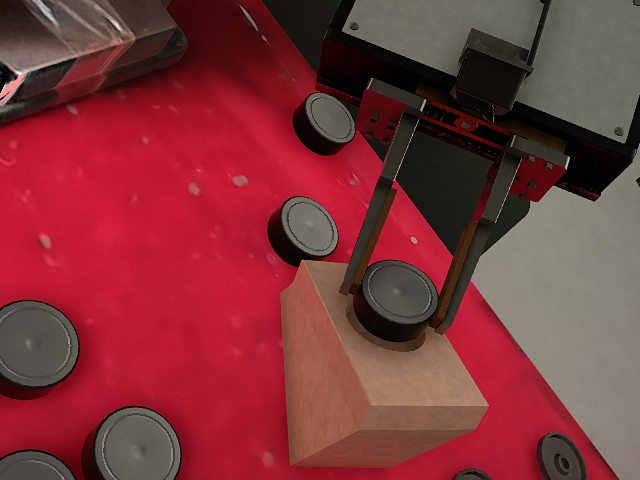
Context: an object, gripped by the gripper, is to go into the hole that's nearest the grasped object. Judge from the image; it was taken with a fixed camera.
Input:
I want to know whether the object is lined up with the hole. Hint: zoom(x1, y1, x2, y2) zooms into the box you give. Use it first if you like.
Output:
zoom(300, 240, 440, 380)
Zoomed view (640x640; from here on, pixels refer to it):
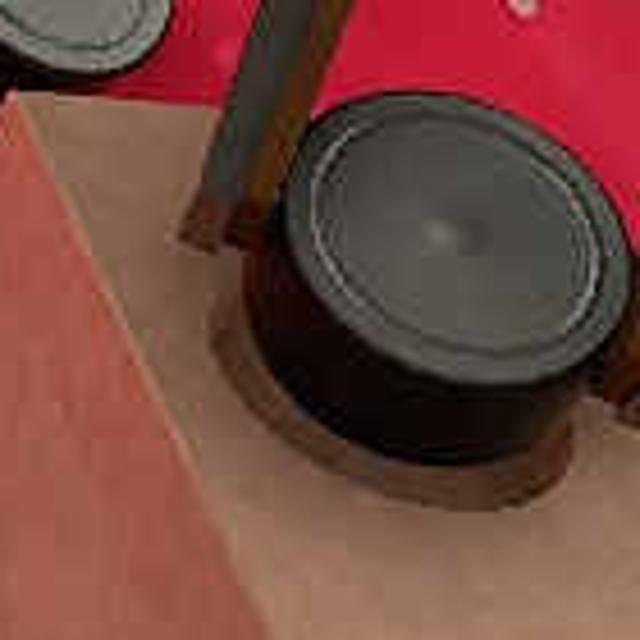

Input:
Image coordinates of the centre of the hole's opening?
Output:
(392, 377)

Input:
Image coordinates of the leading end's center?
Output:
(412, 322)

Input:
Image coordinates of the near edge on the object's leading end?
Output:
(350, 450)

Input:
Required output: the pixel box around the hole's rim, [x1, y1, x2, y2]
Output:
[208, 252, 574, 511]

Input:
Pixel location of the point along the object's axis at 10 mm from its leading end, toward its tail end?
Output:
(445, 258)

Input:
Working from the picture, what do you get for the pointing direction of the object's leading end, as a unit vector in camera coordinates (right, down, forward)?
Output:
[-0.24, 0.65, 0.72]

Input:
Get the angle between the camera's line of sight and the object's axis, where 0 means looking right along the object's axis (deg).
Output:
41 degrees

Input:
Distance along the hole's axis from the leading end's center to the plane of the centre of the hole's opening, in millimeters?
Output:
6.4 mm

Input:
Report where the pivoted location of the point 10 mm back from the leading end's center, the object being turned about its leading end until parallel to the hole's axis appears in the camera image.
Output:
(451, 239)

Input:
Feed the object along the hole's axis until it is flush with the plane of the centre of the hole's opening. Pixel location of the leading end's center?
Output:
(388, 373)

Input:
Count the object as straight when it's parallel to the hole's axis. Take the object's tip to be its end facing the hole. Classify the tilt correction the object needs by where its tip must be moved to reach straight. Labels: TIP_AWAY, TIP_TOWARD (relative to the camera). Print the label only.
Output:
TIP_TOWARD

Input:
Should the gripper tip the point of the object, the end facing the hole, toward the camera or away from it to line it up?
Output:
Toward the camera

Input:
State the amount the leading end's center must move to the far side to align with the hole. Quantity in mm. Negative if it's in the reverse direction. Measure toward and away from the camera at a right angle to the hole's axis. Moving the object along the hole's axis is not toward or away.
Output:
-0.3

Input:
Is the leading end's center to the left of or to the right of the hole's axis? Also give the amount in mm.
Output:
left, 0.5 mm

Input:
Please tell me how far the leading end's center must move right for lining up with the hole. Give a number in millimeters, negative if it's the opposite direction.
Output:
0.5

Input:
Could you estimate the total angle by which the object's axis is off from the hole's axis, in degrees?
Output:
17 degrees
